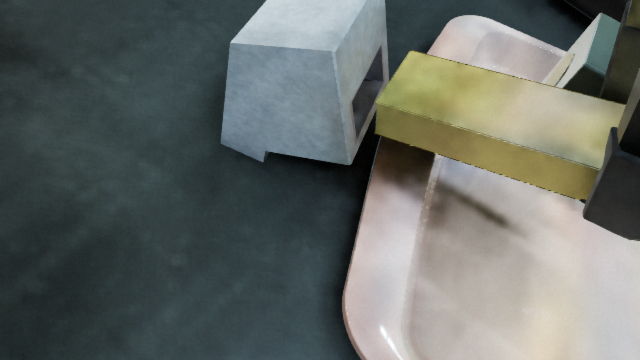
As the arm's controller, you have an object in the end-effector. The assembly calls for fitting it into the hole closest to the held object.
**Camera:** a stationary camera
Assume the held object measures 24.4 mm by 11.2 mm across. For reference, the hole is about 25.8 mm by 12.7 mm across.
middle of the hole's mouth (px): x=369, y=91
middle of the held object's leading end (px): x=392, y=90
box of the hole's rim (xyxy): [351, 44, 383, 139]
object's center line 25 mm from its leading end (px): x=483, y=117
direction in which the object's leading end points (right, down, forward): [-0.88, -0.33, 0.33]
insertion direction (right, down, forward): [-0.92, -0.17, 0.35]
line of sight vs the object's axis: 75.3 degrees
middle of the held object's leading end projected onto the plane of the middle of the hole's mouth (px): x=371, y=88
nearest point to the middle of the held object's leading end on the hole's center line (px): x=390, y=93

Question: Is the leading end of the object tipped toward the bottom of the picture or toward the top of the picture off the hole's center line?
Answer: up

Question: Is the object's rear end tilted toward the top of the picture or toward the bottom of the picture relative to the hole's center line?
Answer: down

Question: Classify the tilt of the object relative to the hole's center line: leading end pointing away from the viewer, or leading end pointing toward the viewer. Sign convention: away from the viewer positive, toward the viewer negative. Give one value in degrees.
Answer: 1.4

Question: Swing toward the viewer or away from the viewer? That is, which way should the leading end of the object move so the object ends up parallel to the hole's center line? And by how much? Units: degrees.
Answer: 1.4 degrees toward

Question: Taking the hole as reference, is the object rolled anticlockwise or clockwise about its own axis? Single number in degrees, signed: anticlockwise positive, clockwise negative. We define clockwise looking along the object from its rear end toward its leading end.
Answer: 0.0

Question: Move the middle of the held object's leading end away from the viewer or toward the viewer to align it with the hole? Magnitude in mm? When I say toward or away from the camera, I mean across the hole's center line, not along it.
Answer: 2 mm toward

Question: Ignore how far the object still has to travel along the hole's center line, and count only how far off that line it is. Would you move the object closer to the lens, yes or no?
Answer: Yes

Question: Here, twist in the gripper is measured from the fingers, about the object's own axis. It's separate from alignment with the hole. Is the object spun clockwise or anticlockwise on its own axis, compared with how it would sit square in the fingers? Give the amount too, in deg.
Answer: 0.9 degrees anticlockwise
